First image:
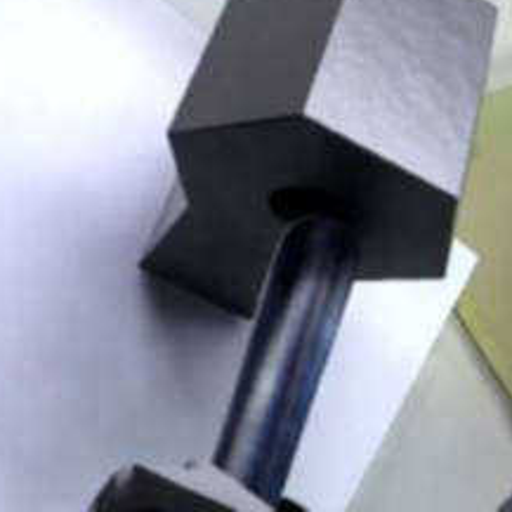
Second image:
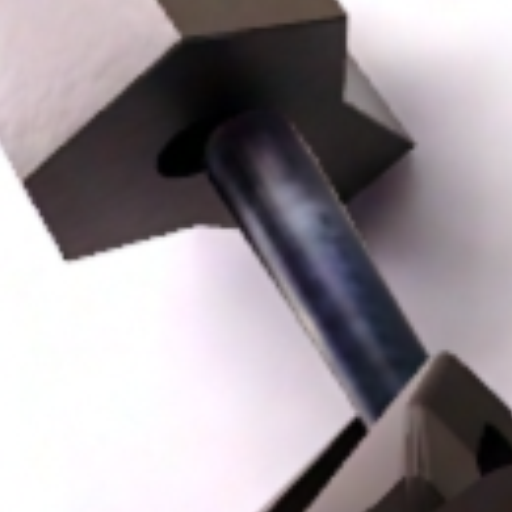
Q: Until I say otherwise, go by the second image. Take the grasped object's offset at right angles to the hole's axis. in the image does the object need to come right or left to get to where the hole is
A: left
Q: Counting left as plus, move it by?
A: 6 mm
